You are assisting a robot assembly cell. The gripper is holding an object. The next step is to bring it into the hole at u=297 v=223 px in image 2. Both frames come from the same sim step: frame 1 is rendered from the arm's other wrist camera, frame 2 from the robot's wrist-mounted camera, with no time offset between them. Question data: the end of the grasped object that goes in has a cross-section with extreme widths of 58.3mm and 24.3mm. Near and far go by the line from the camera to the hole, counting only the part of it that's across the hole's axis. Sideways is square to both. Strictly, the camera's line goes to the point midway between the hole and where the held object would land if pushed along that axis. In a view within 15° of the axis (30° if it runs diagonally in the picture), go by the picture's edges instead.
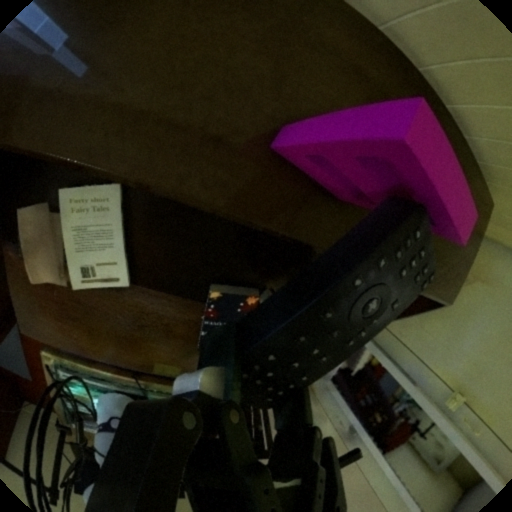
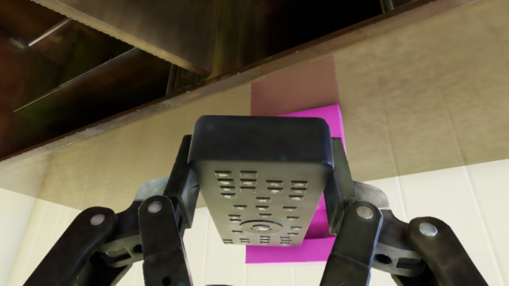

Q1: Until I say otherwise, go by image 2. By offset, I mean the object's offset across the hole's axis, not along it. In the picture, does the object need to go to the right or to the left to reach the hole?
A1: It needs to go to the right.
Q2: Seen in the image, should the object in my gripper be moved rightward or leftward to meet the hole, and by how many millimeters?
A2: Rightward, 25.3 mm
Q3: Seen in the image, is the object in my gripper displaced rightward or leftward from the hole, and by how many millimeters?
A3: Leftward, 25.3 mm
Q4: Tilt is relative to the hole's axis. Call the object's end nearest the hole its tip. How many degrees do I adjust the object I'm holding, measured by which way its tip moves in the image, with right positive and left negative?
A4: 20°
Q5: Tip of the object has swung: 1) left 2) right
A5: 1
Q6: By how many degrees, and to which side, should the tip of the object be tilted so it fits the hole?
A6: 20° to the right
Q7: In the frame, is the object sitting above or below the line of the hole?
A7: Below
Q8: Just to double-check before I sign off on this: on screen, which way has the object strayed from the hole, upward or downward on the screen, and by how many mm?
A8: Downward, 6.1 mm
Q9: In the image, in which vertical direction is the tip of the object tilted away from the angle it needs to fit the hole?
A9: Down
